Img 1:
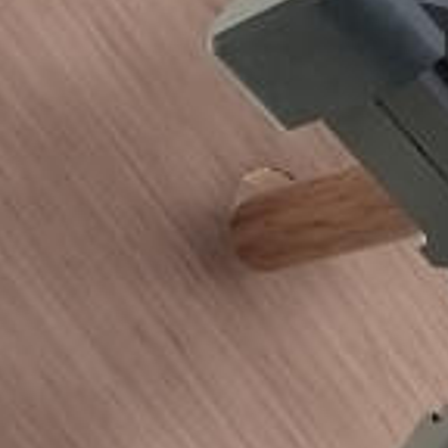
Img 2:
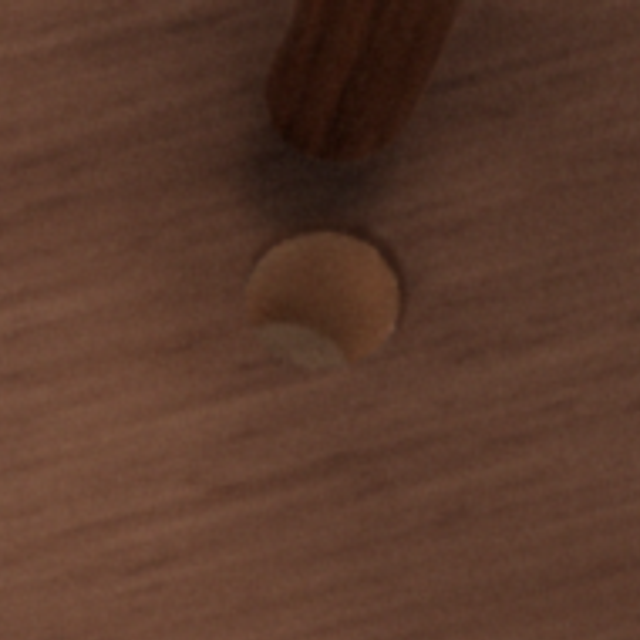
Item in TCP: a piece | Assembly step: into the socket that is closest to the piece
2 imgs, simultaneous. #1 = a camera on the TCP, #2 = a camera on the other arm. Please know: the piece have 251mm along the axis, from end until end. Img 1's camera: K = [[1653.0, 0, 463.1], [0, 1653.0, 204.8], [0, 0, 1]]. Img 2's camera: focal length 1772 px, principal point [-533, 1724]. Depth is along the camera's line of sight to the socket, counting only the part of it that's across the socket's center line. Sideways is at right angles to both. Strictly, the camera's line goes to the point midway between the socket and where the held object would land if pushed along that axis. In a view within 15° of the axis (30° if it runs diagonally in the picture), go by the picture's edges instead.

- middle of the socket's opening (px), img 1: [271, 207]
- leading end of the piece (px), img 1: [262, 234]
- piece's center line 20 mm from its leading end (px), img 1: [334, 214]
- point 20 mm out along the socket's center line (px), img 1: [343, 185]
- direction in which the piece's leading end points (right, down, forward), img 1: [-0.60, 0.15, 0.79]
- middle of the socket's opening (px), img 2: [326, 291]
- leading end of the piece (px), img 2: [338, 99]
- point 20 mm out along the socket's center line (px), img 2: [439, 49]
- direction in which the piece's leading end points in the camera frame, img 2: [0.07, 0.10, 0.99]
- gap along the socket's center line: 8 mm
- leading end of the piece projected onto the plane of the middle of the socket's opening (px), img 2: [297, 196]
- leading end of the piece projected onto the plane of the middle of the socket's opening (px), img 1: [234, 242]
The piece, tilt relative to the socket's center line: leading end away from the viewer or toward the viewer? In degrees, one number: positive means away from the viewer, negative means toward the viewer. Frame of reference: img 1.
1
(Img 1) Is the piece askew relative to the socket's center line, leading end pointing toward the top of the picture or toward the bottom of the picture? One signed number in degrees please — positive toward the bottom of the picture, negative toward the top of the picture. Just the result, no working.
0
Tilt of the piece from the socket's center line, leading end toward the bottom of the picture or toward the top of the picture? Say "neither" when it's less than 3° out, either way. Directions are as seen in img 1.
neither
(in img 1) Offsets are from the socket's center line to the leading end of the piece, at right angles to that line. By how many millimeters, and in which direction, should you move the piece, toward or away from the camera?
8 mm away from the camera
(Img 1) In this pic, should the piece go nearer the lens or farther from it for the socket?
Farther
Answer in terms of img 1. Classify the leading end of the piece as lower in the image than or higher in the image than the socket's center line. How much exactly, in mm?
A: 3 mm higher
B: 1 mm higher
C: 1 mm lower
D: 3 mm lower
D
